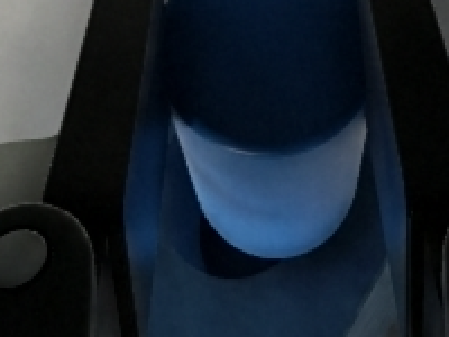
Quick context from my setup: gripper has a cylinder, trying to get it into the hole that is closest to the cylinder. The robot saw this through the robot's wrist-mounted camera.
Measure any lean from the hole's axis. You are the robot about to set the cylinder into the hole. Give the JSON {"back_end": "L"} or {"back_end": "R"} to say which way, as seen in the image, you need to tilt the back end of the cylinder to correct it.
{"back_end": "L"}
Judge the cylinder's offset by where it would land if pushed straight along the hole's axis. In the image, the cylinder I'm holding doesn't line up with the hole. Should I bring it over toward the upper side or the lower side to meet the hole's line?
lower
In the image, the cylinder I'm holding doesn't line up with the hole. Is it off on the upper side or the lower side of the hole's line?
upper
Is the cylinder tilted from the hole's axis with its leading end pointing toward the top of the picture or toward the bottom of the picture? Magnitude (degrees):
0°
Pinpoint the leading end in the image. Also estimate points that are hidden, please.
[275, 166]
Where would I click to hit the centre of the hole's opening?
[235, 183]
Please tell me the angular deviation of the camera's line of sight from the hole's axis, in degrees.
18°
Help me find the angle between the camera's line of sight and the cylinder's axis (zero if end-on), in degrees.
15°
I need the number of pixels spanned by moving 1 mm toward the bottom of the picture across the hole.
6.1
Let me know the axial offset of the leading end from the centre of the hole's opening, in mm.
4.2 mm
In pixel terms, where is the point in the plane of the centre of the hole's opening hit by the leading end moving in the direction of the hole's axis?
[279, 172]
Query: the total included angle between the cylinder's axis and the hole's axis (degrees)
8°
